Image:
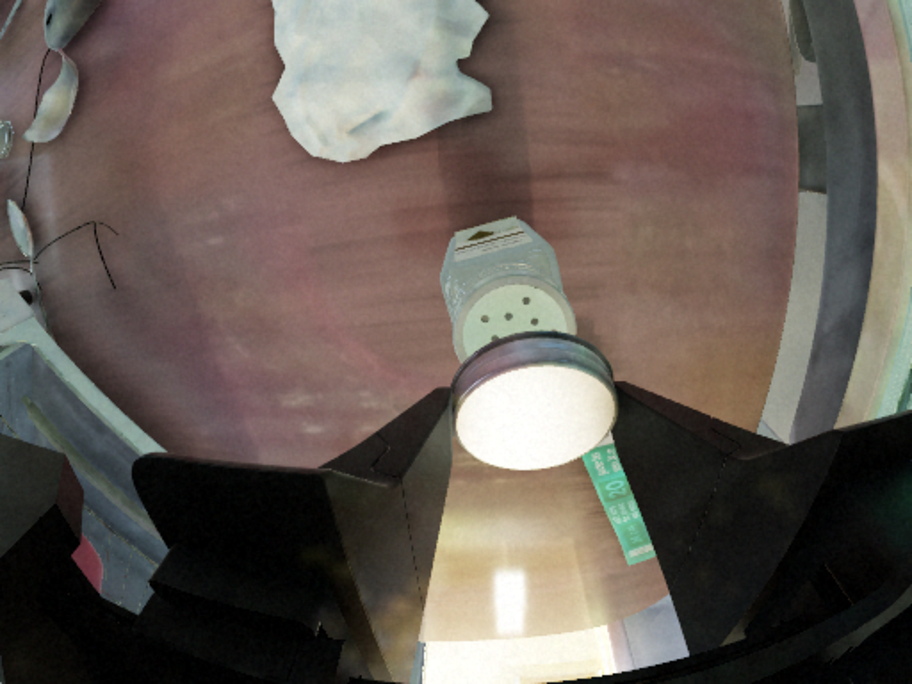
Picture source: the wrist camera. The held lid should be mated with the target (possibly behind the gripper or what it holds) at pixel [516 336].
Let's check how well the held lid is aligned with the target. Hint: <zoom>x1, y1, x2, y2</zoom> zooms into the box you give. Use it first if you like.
<zoom>340, 210, 660, 530</zoom>
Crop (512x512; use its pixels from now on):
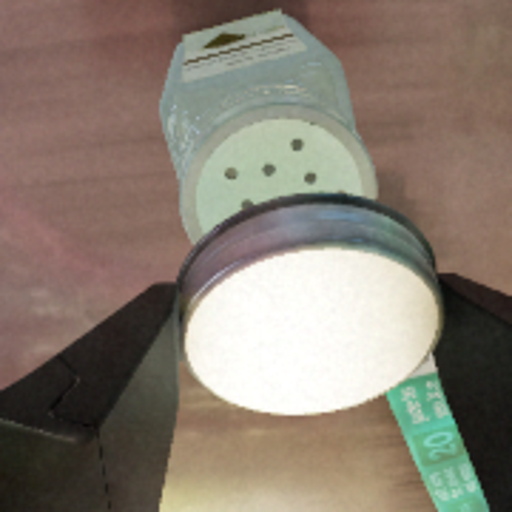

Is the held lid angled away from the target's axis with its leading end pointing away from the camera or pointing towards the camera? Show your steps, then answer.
Leading end at [307, 295]
10 mm back along its center line: [312, 340]
If it were straight, that would be at [315, 328]
The difference has a component of 12.2 px away from the camera
At about 5.09 px/mm, that's 12.2 / 5.09 = 2.4 mm
Its back end leans asin(2.4 / 10) = 14° that way, so its leading end points towards the camera
Final answer: Towards

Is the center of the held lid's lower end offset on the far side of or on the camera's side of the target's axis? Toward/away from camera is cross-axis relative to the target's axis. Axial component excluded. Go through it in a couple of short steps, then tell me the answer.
Leading end at [307, 295], target at [281, 201]
Gap along the axis ≈ 21.6 mm
Pushed straight on, it lands at [292, 238]
Its miss has a component of 38.7 px away from the camera
Scale that way ≈ 4.6 px/mm
Offset = 38.7 / 4.6 = 8.4 mm
Final answer: Far side
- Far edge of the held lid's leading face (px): [328, 371]
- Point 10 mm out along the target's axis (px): [287, 223]
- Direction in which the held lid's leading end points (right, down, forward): [0.04, -0.63, 0.78]
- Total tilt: 15°
